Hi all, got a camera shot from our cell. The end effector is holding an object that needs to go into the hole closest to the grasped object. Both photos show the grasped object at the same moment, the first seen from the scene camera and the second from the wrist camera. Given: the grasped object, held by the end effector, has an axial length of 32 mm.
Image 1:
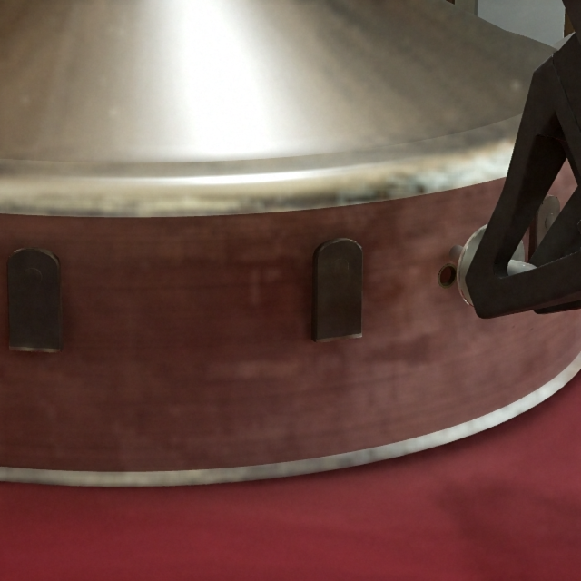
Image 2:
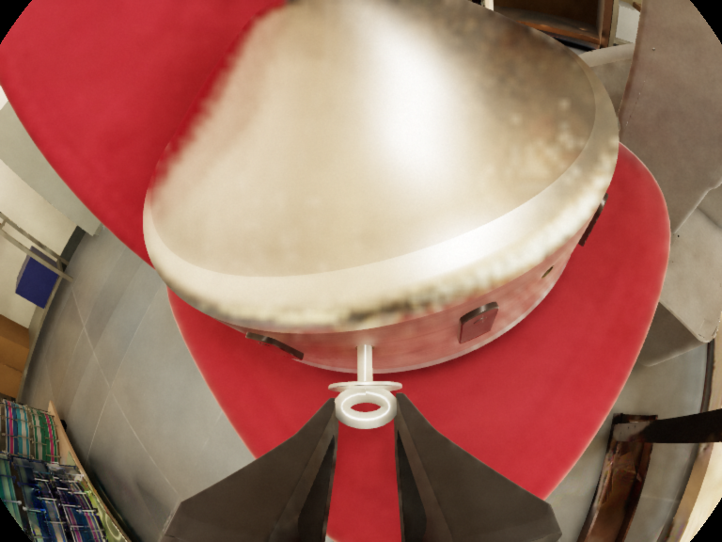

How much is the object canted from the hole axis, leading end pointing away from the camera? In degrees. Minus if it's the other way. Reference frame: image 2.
+0.6
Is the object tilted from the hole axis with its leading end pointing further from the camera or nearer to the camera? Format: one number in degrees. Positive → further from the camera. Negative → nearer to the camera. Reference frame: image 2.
+0.6
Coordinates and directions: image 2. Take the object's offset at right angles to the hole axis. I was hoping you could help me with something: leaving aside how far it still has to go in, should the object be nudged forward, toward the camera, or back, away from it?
back
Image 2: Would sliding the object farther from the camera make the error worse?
No
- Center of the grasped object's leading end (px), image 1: (455, 253)
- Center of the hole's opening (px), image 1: (448, 276)
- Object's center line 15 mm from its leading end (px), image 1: (488, 265)
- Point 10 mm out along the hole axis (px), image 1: (470, 284)
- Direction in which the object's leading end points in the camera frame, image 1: [-0.60, -0.25, 0.76]
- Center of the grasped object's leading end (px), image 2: (364, 346)
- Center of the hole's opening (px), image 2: (365, 348)
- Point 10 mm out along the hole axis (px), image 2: (365, 372)
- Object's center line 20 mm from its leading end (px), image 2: (365, 398)
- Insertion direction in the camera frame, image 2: [-0.02, -0.88, 0.48]
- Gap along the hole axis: 1.0 mm
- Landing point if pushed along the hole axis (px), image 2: (364, 344)
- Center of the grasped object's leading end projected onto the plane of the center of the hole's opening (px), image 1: (453, 252)
